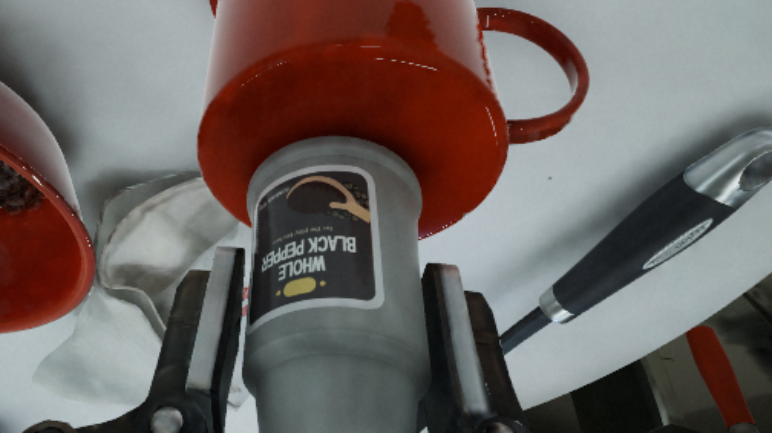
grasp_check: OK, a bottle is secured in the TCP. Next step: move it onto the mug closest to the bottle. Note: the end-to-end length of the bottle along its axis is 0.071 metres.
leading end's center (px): [333, 198]
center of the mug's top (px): [350, 170]
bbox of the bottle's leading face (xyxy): [248, 132, 420, 252]
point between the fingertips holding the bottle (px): [332, 272]
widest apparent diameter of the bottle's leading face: 172 px
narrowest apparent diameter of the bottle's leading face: 119 px
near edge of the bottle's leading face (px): [331, 132]
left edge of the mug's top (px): [199, 172]
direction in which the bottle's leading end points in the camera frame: [0.02, -0.69, 0.72]
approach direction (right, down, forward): [0.03, -0.74, 0.67]
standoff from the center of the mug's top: 2.8 mm
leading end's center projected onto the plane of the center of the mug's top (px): [333, 190]
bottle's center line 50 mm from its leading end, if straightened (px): [334, 386]
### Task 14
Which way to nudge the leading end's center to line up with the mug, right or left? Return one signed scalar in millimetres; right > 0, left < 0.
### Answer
4.3
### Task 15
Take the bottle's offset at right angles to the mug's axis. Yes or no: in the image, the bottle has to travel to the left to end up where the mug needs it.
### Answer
No
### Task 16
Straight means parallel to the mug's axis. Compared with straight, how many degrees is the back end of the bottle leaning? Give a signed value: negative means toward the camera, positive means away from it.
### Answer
-3.7°
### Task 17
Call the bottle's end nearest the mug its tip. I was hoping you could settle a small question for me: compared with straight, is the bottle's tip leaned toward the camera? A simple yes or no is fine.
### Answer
No
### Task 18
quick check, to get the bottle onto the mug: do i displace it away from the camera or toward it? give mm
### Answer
toward the camera, 7.8 mm
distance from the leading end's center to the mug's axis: 8.9 mm
